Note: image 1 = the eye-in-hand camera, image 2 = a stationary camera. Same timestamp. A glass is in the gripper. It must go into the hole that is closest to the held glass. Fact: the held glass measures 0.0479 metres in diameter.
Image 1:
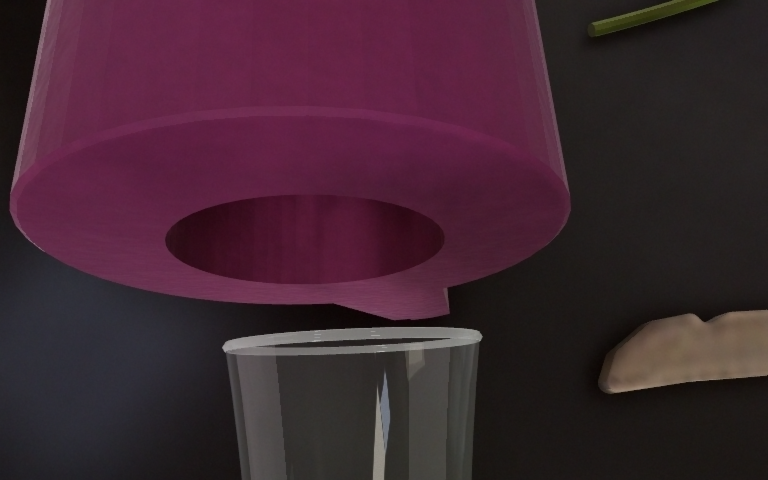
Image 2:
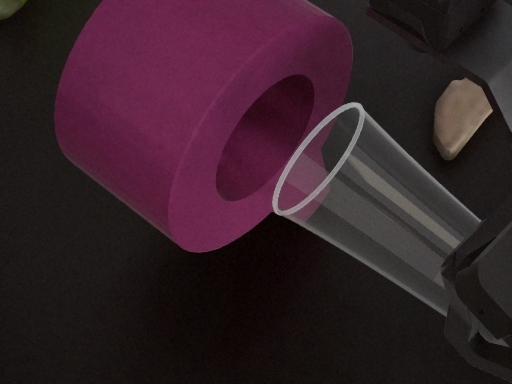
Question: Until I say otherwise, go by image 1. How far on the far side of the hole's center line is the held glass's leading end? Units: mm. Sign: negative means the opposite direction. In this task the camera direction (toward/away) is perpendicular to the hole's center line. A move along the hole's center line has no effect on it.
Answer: +4
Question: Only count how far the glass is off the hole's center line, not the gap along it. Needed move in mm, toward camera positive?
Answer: 4 mm
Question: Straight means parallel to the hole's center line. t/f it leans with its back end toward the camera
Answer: false
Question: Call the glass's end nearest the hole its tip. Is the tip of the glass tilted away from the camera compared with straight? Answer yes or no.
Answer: no
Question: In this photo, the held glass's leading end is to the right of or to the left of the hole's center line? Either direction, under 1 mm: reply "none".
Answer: Right
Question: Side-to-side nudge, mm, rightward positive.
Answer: -8 mm
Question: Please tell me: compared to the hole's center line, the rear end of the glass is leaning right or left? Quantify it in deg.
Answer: 0°
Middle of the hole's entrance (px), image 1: [309, 249]
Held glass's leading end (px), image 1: [354, 339]
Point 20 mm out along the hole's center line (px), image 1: [310, 355]
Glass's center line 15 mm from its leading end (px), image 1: [356, 422]
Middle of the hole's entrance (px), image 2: [266, 139]
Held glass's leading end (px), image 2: [317, 158]
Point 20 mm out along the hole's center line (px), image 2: [310, 169]
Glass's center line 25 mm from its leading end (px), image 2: [373, 201]
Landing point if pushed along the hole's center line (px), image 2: [281, 133]
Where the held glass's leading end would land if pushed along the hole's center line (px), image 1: [351, 255]
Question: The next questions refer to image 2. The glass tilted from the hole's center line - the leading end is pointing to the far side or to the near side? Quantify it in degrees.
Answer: 4° to the near side
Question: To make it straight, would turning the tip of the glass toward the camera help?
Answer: No
